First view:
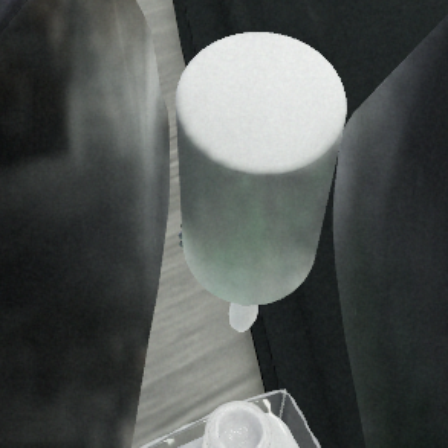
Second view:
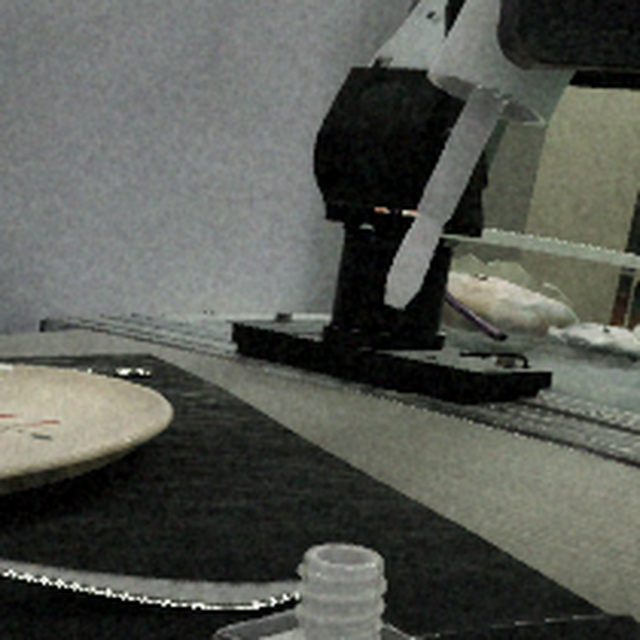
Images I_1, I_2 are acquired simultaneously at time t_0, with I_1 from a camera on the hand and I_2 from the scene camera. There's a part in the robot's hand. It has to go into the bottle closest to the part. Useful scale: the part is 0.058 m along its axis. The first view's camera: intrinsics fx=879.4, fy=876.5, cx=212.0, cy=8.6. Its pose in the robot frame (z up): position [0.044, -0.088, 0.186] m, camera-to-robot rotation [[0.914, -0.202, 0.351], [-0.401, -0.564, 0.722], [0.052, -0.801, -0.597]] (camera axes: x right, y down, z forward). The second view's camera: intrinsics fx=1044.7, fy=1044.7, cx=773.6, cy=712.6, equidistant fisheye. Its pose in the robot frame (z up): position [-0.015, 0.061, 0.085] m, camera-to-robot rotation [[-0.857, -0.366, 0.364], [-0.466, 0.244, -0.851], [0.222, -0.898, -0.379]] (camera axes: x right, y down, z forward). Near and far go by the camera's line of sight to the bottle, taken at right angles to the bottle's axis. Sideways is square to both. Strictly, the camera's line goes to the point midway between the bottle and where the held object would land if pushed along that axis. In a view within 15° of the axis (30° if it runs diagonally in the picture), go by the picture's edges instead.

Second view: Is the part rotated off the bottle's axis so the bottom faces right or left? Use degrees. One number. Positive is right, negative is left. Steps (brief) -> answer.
Bottom at (393, 306)
30 mm back along its center line: (498, 79)
If it were straight, that would be at (441, 62)
The difference has a component of 59.0 px right
At about 8.38 px/mm, that's 59.0 / 8.38 = 7.0 mm
Its upper end leans asin(7.0 / 30) = 13° that way, so its bottom points left
=> -13
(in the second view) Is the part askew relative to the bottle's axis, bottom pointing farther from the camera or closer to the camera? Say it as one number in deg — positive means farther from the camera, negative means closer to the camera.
-1
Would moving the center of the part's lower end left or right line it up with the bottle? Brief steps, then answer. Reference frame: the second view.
Bottom at (393, 306), bottle at (344, 555)
Gap along the axis ≈ 32.1 mm
Pushed straight in, it lands at (360, 559)
Its miss has a component of 16.7 px right
Scale that way ≈ 7.68 px/mm
Offset = 16.7 / 7.68 = 2.2 mm
=> Left
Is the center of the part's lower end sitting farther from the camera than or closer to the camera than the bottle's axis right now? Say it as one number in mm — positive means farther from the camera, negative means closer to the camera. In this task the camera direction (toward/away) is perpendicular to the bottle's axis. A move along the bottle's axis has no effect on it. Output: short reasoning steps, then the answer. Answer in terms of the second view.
The second view: bottom at (393, 306), bottle at (344, 555)
The first view: bottom at (242, 324), bottle at (240, 429)
Let g be the gap along the axis, d the offset away from the second view's camera, and s the offset to the right in the second view
s ≈ 2.2 mm
In the second view it looks 30.1 mm out along the axis: 0.95 g + 0.3 d = 30.1
In the first view it looks -1.8 mm across the axis (right is positive): 0.99 d - 0.14 s = -1.8
Solving: g = 32.2 mm, d = -1.5 mm
=> -1.5
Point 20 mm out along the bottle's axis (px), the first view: (249, 361)
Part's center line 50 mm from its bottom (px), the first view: (257, 138)
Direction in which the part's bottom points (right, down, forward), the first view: [0.00, 0.64, 0.77]
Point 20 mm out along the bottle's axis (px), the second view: (361, 400)
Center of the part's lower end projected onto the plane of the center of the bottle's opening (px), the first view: (228, 438)
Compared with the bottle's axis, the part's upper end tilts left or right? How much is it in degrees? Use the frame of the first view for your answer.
Left, 1°
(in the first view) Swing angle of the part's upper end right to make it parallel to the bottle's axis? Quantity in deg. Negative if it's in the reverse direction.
1
